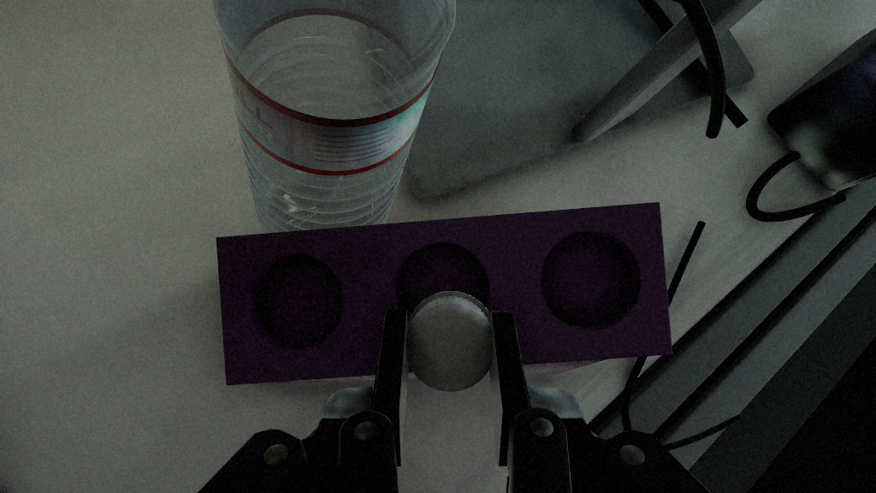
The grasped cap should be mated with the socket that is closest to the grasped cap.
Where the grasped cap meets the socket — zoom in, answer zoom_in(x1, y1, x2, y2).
zoom_in(300, 160, 630, 490)
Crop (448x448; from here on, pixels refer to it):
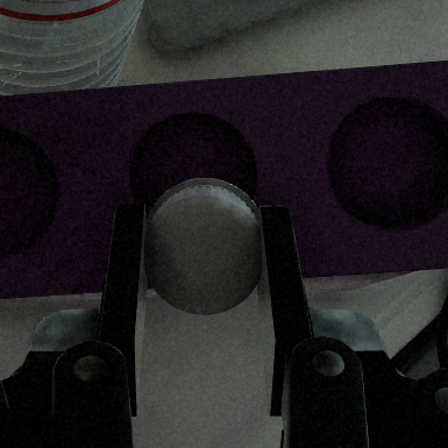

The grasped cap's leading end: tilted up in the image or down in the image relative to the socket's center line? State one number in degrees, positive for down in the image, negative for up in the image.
-6

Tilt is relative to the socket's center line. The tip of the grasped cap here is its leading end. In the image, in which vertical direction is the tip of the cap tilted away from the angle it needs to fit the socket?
Up

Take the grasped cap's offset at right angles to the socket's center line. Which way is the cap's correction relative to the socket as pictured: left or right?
Left

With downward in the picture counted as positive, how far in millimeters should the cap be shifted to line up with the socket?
-12.3 mm

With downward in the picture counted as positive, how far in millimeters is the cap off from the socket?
+12.3 mm
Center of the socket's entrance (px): (191, 178)
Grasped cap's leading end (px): (204, 237)
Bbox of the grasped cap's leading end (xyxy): [144, 177, 265, 296]
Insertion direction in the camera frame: [0.04, 0.02, 1.00]
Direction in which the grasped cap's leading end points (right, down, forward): [0.04, -0.10, 0.99]
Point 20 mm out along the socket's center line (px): (188, 184)
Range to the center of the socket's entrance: 19.3 cm

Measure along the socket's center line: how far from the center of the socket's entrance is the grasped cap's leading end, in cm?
Hard to tell from nearly end-on: roughly 1.00 to 3.00 cm. A look from the side would help.
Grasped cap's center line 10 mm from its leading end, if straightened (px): (204, 243)
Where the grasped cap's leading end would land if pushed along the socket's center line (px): (205, 228)
